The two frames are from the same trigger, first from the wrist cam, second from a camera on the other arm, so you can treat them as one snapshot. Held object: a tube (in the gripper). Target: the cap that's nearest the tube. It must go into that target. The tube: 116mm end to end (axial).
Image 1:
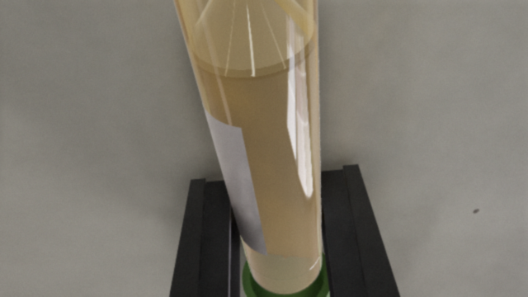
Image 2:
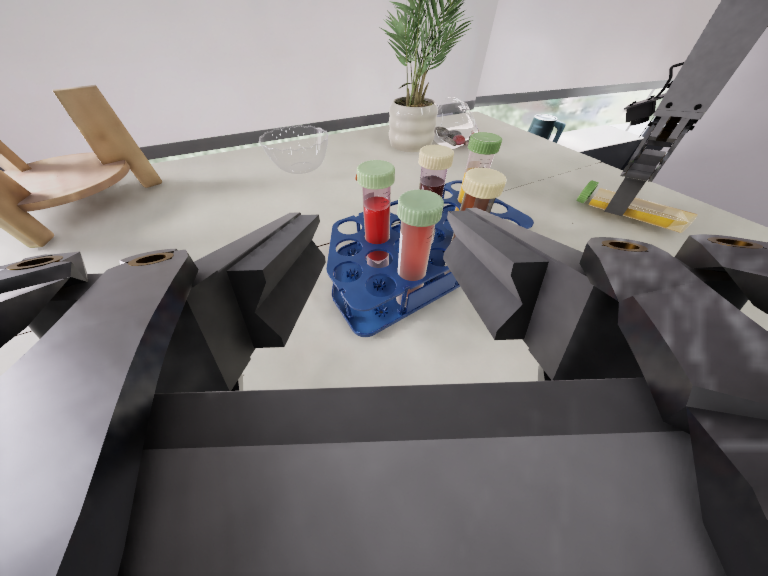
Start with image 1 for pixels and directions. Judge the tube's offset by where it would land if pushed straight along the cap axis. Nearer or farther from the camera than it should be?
farther
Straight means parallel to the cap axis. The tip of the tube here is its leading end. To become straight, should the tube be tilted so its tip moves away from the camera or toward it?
It should be tilted so its tip moves toward the camera.
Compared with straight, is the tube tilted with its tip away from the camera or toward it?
It's tilted with its tip away from the camera.
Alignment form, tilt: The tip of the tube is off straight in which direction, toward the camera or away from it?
The tip is off straight by 4° away from the camera.
